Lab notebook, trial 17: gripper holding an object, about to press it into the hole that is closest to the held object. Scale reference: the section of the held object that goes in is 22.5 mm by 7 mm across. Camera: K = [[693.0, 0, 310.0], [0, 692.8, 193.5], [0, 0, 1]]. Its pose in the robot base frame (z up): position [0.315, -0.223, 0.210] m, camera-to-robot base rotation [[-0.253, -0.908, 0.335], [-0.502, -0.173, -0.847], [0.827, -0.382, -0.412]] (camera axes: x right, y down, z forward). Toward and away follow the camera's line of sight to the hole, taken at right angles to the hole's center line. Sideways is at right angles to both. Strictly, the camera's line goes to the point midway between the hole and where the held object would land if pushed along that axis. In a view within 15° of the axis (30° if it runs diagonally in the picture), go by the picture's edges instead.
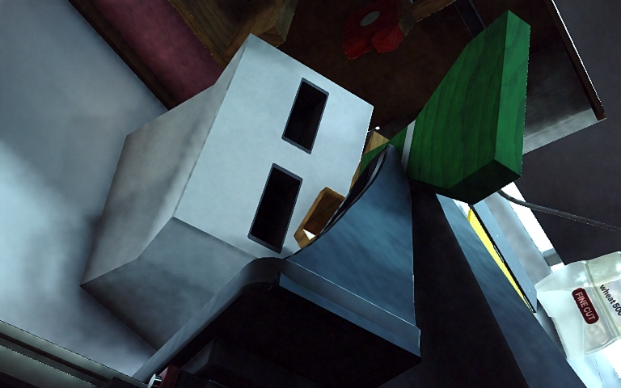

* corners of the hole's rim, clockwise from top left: (273, 166), (300, 181), (279, 249), (250, 234)
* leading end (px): (303, 240)

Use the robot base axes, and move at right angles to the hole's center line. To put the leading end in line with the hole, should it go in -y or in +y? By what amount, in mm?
3.6 mm +y

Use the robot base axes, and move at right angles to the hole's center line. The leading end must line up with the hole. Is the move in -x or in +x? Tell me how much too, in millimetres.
12.5 mm +x

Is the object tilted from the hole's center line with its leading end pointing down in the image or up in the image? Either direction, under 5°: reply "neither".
neither

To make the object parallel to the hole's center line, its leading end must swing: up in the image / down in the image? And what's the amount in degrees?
1° down

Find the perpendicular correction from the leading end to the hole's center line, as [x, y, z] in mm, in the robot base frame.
[12.5, 3.6, -2.0]
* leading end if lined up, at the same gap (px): (280, 202)

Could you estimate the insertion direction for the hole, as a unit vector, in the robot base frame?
[0.00, -0.48, -0.88]
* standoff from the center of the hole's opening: 3.0 mm

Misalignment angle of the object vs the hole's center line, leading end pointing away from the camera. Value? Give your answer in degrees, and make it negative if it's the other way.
-1
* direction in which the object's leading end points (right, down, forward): [-0.51, 0.42, 0.75]

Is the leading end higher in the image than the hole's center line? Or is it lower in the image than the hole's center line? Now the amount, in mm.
12.8 mm lower

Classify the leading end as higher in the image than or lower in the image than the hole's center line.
lower
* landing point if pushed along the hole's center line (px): (298, 244)
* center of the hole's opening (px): (276, 206)
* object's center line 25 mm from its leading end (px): (349, 206)
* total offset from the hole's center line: 13.1 mm
